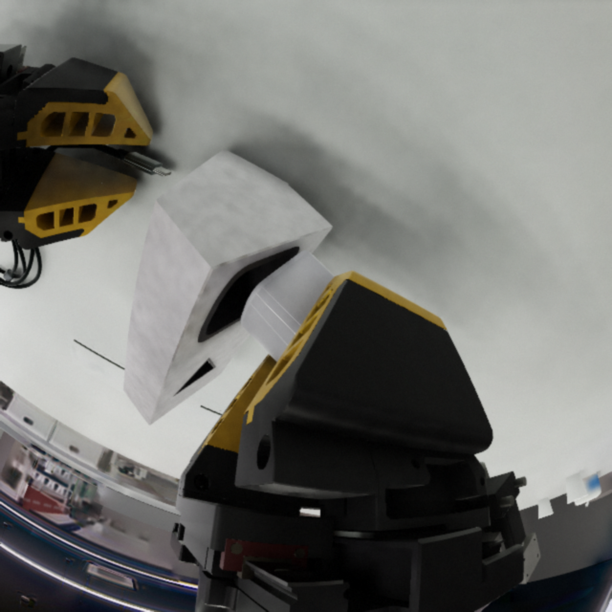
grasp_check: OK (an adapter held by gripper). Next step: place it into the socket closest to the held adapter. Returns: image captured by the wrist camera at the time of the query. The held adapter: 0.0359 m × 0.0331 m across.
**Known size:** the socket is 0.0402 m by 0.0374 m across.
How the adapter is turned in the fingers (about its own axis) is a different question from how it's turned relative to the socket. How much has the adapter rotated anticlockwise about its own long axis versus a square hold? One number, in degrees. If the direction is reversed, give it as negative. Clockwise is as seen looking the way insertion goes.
15

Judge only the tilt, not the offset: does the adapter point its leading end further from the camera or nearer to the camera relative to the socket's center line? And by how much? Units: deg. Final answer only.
nearer, 2°

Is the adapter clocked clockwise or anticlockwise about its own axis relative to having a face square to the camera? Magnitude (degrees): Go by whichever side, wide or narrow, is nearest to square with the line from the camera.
clockwise, 29°

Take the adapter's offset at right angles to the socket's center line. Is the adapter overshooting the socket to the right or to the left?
right

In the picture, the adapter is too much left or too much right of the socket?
Too much right

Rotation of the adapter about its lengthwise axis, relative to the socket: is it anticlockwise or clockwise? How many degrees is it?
anticlockwise, 20°

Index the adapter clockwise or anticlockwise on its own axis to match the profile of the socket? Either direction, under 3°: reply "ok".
clockwise

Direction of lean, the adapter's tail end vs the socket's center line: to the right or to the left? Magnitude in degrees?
right, 2°
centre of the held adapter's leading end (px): (270, 287)
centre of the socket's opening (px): (247, 295)
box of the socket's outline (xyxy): [205, 254, 290, 335]
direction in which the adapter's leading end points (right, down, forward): [-0.70, -0.71, 0.08]
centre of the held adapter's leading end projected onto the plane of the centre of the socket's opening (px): (264, 280)
